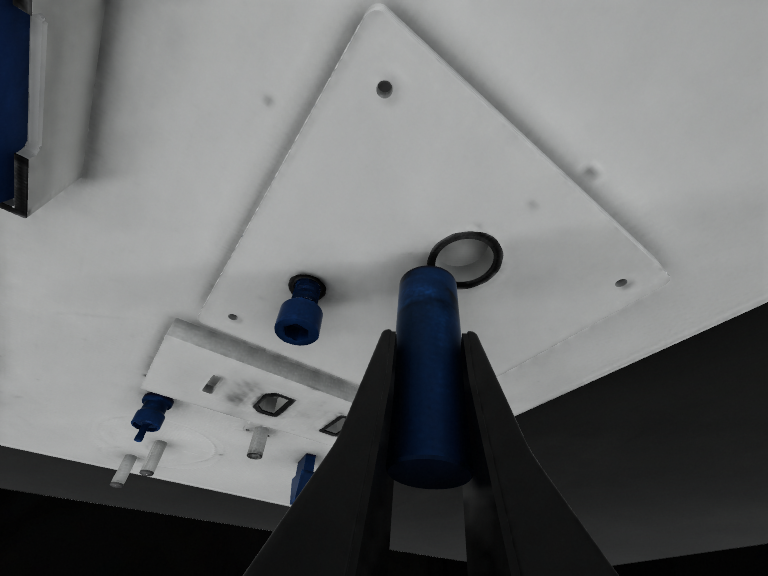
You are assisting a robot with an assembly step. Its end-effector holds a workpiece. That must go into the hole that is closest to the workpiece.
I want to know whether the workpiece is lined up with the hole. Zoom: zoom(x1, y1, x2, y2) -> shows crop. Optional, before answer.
zoom(230, 170, 580, 520)
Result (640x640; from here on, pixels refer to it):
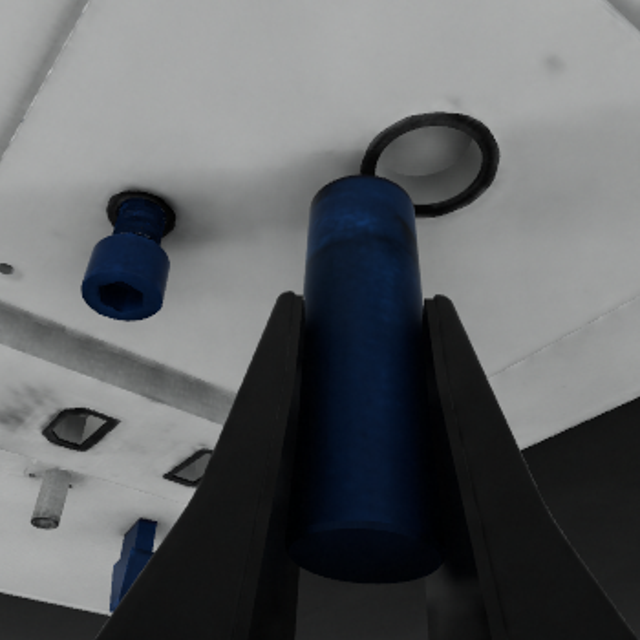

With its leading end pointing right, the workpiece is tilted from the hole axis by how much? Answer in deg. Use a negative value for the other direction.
3.2

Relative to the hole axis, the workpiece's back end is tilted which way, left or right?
Left

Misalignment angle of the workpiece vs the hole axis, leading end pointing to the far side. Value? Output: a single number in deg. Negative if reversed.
1.0
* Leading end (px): [361, 212]
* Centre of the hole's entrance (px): [428, 169]
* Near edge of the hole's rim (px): [424, 126]
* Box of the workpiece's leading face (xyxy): [309, 172, 414, 247]
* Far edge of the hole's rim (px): [432, 206]
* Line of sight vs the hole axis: 41.3 deg
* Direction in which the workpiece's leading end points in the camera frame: [0.08, -0.69, 0.72]
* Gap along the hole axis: 8.7 mm
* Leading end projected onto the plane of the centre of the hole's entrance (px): [358, 174]
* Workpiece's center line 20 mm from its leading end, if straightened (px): [370, 317]
